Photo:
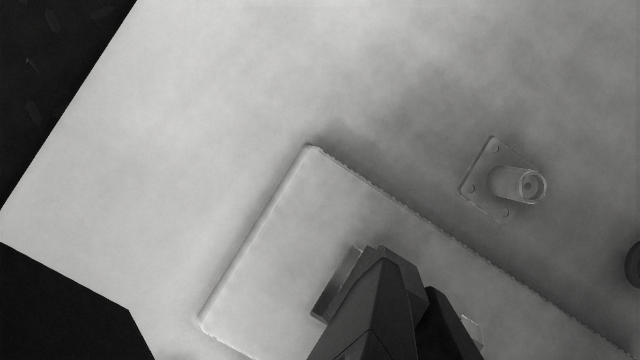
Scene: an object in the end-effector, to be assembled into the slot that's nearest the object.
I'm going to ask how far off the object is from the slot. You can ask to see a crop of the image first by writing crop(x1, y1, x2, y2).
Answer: crop(260, 190, 430, 360)
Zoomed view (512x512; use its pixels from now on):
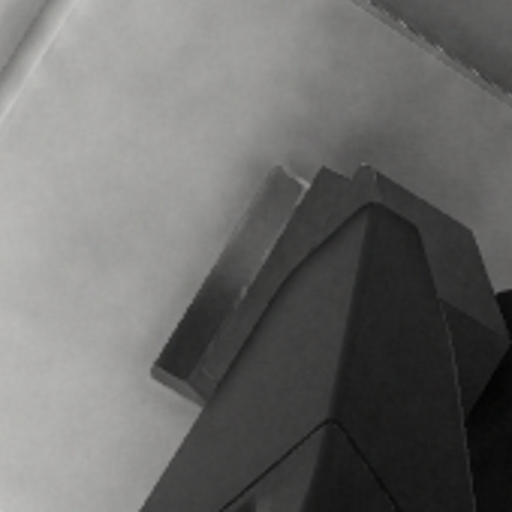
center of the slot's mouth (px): (251, 291)
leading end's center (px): (295, 287)
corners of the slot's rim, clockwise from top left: (277, 164), (350, 210), (224, 417), (148, 373)
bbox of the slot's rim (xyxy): [148, 164, 350, 417]
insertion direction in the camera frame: [-0.30, -0.10, 0.95]
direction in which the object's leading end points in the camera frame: [-0.30, -0.10, 0.95]
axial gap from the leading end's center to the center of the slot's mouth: 2.7 mm
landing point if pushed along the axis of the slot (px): (283, 279)

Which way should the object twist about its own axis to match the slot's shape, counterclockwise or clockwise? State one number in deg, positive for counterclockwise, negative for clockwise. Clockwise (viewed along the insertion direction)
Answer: -1

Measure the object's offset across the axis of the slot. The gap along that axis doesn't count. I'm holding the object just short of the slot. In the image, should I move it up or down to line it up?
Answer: down
